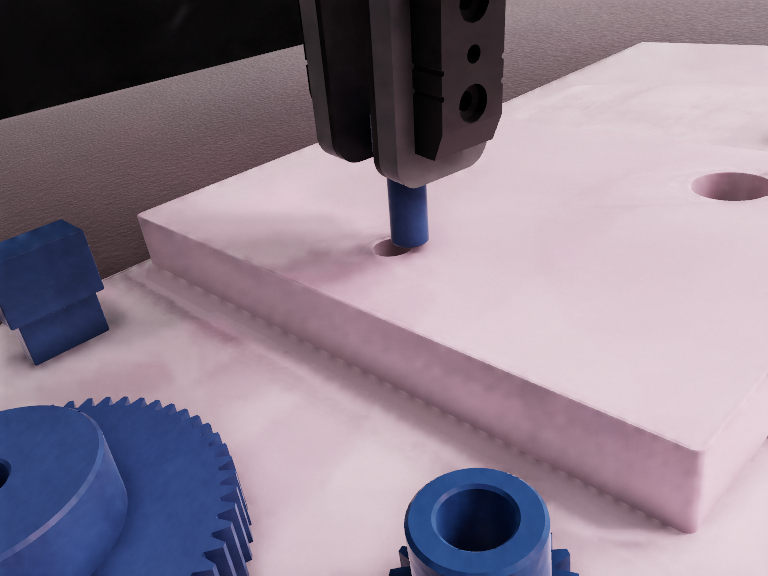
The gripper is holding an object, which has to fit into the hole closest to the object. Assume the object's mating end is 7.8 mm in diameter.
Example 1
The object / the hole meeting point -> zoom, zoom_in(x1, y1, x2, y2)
zoom_in(360, 160, 480, 280)
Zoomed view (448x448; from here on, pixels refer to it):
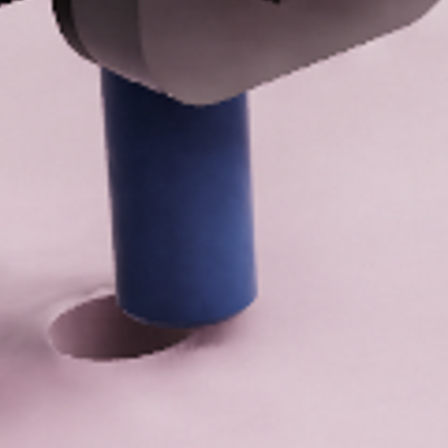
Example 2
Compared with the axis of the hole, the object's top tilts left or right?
Right
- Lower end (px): x=187, y=303
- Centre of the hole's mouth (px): x=123, y=323
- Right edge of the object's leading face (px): x=258, y=297
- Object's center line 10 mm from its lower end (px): x=177, y=129
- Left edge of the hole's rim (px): x=48, y=333
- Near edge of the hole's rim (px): x=127, y=356
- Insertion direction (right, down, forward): [0.13, 0.87, 0.48]
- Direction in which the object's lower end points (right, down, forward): [0.07, 0.89, 0.44]
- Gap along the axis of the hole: 1 mm
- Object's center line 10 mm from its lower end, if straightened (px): x=165, y=133
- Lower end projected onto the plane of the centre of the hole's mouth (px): x=190, y=323
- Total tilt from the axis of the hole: 4 deg
